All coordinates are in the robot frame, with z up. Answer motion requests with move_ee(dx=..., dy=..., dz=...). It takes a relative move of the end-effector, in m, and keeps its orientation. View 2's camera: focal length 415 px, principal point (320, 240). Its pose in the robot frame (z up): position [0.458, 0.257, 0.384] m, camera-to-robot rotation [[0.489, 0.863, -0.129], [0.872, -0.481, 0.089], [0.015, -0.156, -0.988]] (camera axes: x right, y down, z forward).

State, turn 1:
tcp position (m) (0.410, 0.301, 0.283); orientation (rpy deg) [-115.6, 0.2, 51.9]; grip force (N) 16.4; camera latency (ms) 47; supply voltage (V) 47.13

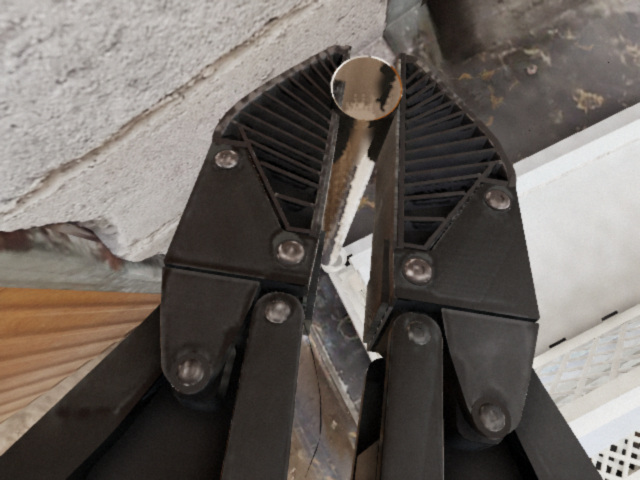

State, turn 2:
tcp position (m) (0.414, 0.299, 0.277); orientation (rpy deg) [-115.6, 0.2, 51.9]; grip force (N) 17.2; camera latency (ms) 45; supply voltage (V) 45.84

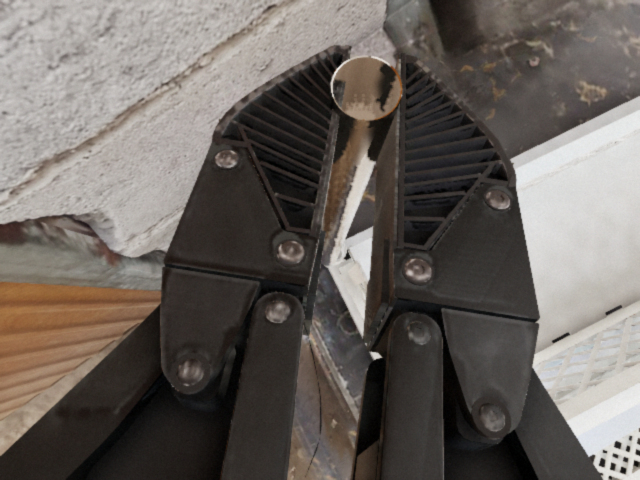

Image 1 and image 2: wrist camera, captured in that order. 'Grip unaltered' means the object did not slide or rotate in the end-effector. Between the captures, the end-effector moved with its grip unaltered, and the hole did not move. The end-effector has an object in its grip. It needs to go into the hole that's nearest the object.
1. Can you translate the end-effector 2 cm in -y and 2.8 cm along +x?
move_ee(dx=0.028, dy=-0.020, dz=0.000)

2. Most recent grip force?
17.2 N

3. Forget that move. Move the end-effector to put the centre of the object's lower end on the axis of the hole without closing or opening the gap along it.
move_ee(dx=-0.003, dy=0.009, dz=0.000)
